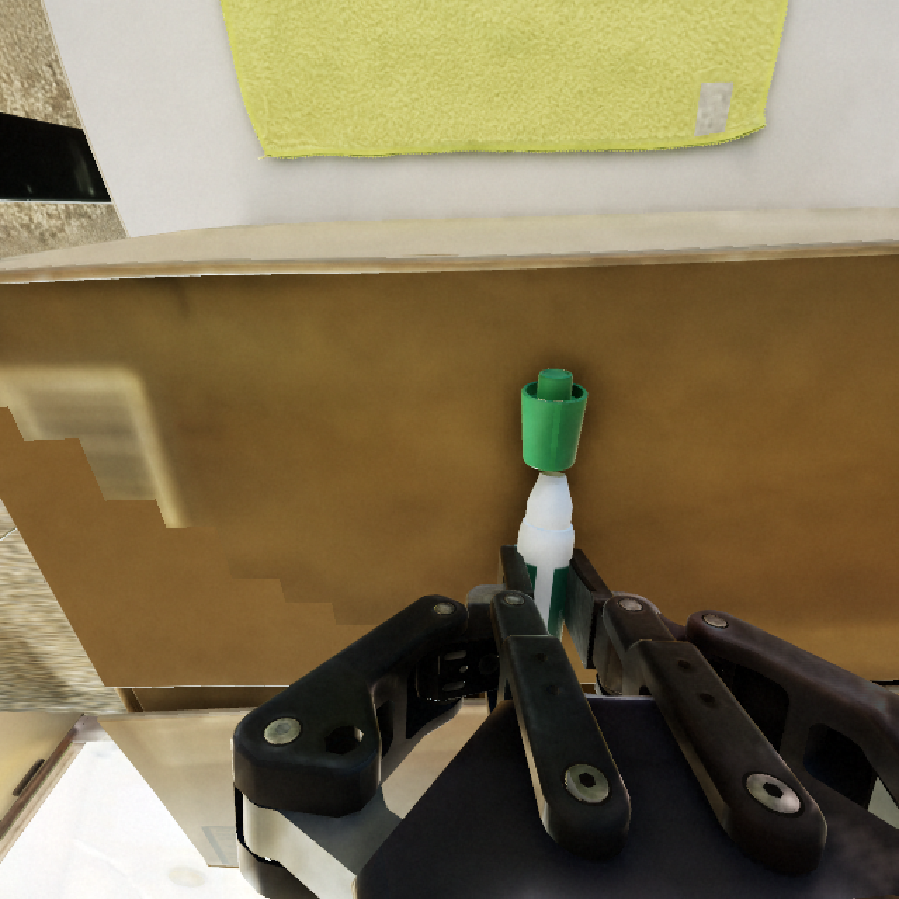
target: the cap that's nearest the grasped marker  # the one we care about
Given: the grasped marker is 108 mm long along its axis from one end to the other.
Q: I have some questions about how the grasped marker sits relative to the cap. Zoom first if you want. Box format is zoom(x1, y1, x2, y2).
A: zoom(450, 420, 630, 600)
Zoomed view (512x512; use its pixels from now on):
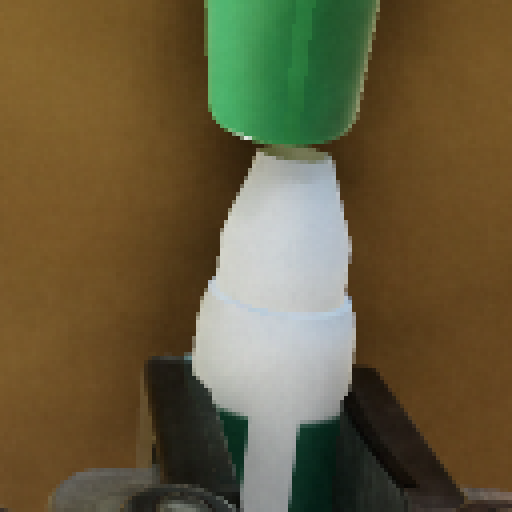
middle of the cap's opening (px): [281, 111]
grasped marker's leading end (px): [295, 153]
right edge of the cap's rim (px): [349, 117]
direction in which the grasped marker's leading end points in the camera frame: [0.07, -0.98, -0.18]
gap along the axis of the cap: 5 mm
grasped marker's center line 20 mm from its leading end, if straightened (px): [281, 299]
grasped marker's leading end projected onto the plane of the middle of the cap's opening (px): [299, 114]
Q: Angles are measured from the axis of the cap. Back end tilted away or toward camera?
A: toward
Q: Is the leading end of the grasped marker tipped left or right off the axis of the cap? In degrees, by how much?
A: 1° right
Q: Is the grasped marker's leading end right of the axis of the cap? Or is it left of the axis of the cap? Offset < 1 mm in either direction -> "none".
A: right
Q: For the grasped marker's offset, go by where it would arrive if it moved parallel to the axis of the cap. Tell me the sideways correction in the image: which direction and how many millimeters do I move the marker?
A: Left, 2 mm
